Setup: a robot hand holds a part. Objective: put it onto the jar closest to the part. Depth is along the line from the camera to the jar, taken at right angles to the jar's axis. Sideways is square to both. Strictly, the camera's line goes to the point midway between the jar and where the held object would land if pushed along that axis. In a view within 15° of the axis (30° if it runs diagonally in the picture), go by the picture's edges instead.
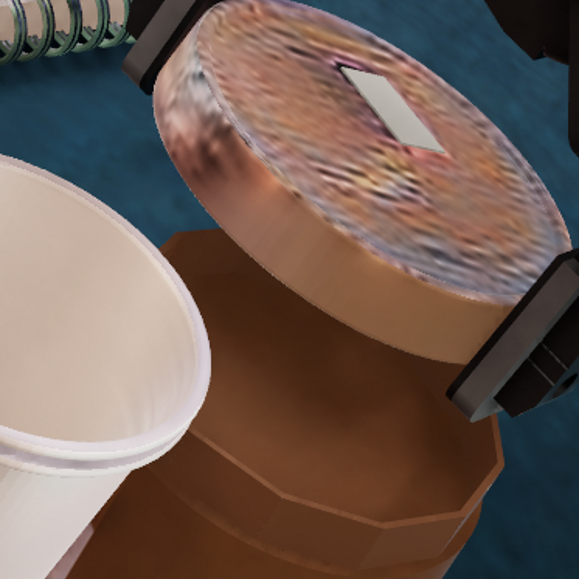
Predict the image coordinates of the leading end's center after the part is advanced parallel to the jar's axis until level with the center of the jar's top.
[302, 272]
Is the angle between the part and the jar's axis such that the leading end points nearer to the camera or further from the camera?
Nearer
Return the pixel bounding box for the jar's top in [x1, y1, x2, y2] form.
[130, 225, 503, 527]
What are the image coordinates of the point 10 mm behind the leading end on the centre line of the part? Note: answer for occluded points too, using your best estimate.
[373, 165]
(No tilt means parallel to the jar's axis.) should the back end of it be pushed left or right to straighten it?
left
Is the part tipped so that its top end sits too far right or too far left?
right
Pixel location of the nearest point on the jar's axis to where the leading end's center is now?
[361, 304]
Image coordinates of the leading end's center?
[343, 205]
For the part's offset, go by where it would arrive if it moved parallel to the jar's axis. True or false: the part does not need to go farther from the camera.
True
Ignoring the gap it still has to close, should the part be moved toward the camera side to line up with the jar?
Yes
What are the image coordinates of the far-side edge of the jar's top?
[379, 271]
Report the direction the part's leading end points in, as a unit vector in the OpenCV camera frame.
[-0.53, 0.71, 0.46]
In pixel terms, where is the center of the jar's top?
[318, 372]
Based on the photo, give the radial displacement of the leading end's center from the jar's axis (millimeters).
27.5 mm
